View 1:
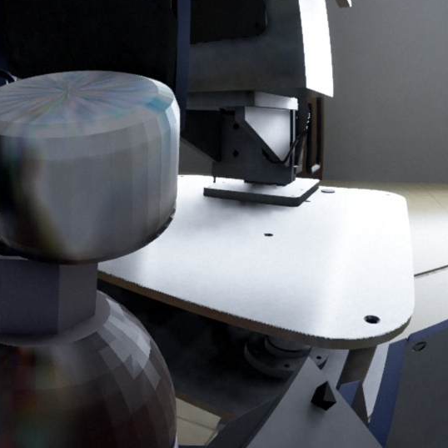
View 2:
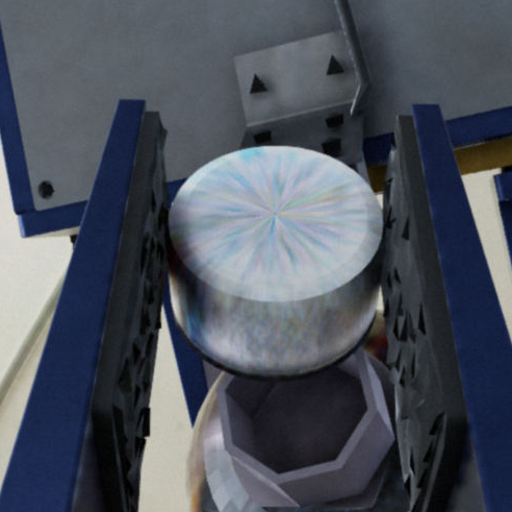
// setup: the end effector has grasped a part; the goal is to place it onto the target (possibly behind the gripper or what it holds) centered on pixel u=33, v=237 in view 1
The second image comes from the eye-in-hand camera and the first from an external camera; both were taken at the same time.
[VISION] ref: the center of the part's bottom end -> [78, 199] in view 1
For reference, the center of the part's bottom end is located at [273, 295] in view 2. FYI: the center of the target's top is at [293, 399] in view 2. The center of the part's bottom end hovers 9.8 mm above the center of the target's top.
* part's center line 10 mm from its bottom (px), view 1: [73, 144]
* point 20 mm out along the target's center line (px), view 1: [32, 135]
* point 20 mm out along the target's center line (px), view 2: [256, 351]
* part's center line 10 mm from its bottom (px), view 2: [273, 252]
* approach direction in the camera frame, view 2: [0.32, 0.49, 0.81]
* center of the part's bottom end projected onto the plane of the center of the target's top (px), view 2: [290, 320]
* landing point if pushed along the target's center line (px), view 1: [77, 256]
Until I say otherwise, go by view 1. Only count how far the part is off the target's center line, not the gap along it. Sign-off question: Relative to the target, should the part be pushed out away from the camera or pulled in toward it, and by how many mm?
Out away from the camera, 11 mm
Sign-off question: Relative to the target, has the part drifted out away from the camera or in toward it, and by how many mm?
In toward the camera, 11 mm
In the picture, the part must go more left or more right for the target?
More left
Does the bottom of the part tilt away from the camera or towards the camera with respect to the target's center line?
away
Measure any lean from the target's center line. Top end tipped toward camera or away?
toward
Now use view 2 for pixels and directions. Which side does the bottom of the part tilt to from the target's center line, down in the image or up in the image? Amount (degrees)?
12 degrees down
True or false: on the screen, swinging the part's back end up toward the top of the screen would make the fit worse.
True
